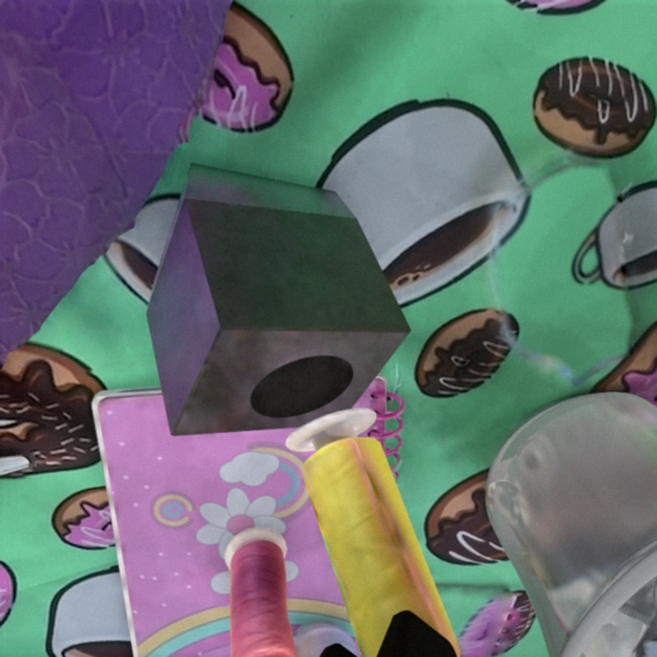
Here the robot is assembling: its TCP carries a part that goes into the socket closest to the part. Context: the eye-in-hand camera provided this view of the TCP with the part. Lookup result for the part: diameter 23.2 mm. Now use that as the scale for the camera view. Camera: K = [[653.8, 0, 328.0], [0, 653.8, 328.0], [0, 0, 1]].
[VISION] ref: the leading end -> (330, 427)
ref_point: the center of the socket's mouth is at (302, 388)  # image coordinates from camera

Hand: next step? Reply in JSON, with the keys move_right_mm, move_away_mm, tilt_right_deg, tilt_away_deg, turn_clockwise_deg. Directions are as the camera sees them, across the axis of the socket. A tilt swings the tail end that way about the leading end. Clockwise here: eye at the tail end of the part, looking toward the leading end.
{"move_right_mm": -3.2, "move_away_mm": -0.3, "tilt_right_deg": 0, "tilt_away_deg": -8, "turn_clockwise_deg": 0}

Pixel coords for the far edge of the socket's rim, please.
(311, 411)

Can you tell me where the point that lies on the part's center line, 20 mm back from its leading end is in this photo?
(358, 507)

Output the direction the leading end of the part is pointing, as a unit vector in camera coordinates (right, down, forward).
[-0.32, -0.84, 0.43]

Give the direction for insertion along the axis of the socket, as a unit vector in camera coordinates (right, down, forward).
[-0.31, -0.78, 0.55]

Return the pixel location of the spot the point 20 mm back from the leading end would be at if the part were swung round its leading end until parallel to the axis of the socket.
(358, 504)

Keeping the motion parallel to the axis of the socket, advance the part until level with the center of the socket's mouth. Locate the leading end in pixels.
(314, 384)
